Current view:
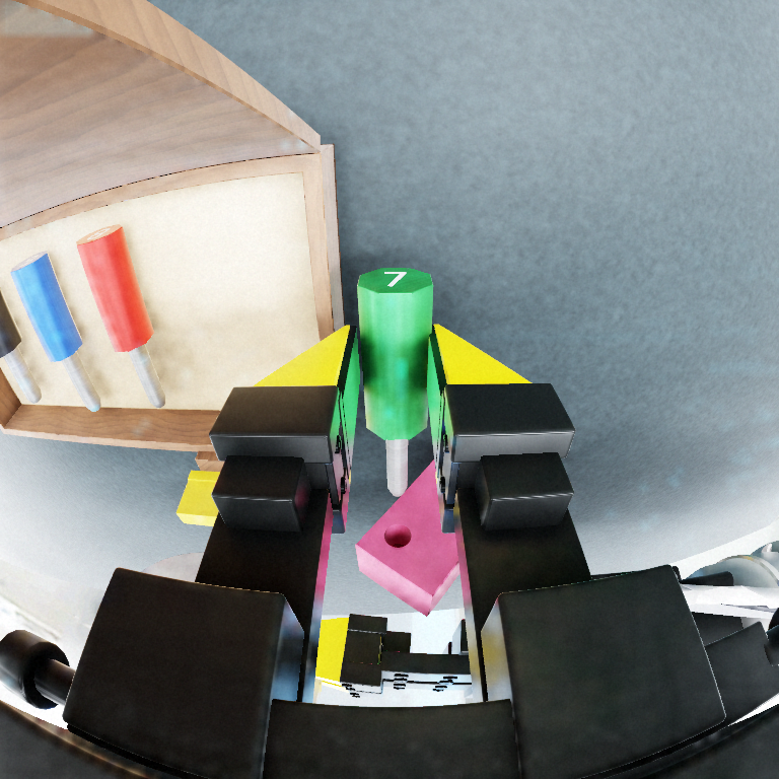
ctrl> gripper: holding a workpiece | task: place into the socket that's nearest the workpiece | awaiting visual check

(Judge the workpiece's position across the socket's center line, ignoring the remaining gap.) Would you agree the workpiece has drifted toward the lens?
No
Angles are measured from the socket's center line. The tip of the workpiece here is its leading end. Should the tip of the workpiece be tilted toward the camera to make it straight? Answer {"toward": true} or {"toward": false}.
{"toward": false}
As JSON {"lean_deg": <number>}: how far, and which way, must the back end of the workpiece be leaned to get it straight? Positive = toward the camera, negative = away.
{"lean_deg": 4}
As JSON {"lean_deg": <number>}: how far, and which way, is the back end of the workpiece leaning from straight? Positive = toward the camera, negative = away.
{"lean_deg": -4}
